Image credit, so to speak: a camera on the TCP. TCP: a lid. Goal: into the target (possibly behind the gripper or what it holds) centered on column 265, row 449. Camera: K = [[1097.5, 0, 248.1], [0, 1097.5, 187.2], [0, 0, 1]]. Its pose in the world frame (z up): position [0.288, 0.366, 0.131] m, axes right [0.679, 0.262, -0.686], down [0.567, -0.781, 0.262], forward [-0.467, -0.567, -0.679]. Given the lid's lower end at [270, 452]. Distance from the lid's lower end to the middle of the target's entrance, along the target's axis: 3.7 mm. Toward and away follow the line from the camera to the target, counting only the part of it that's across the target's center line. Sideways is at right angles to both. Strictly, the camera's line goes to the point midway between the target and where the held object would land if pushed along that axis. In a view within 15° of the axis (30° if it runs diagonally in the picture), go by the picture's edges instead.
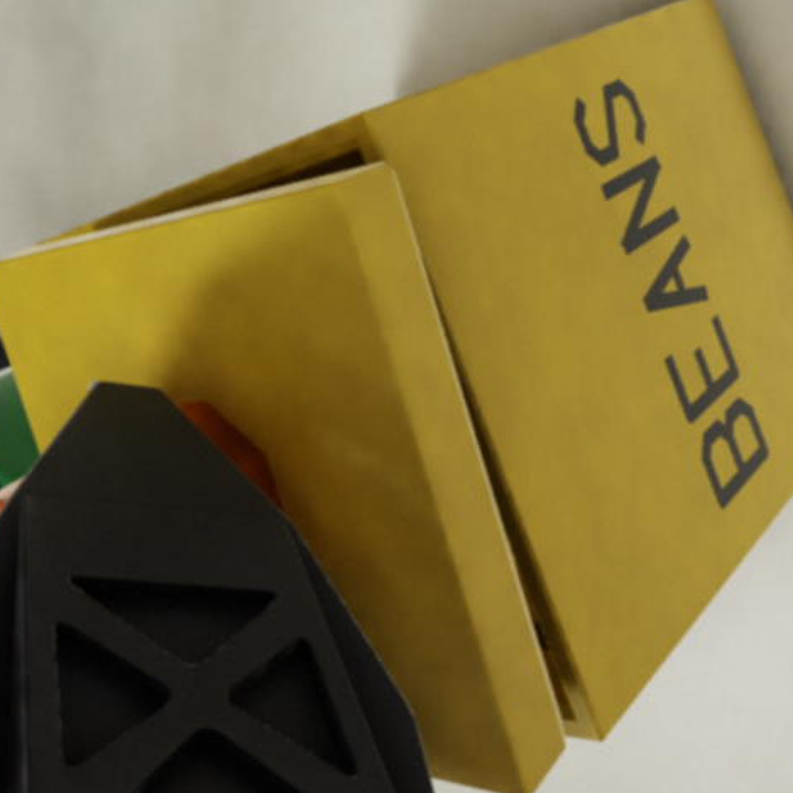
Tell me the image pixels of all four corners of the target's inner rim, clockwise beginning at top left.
[47, 259], [354, 143], [571, 716], [201, 666]

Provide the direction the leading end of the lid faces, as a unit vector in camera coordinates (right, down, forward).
[0.65, -0.25, 0.72]

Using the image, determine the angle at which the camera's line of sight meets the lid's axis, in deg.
49°

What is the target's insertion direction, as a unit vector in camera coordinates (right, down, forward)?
[0.69, -0.26, 0.68]

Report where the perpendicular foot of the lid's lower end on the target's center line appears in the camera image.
[237, 466]

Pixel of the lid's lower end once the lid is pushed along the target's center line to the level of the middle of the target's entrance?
[297, 435]

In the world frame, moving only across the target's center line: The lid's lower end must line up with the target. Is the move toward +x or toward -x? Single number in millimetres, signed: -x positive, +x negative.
2.5

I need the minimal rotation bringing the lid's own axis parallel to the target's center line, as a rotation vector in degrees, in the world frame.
[3, -2, 0]

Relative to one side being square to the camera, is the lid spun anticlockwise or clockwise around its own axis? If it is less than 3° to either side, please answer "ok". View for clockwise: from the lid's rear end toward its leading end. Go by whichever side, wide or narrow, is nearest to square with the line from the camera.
clockwise

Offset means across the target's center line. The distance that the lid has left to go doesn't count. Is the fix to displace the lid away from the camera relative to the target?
Yes

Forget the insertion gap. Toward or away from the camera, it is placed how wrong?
Too much toward the camera

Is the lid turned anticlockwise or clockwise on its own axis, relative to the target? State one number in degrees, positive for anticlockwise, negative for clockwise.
-5

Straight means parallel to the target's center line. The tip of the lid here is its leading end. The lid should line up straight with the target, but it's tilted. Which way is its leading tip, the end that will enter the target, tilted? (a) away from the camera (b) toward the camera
a

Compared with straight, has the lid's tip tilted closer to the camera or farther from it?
Farther from the camera.

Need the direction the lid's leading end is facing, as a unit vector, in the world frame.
[-0.04, -0.05, -1.00]

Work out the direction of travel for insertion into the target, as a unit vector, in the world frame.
[0.00, 0.00, -1.00]

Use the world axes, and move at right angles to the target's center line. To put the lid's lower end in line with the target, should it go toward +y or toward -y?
-y
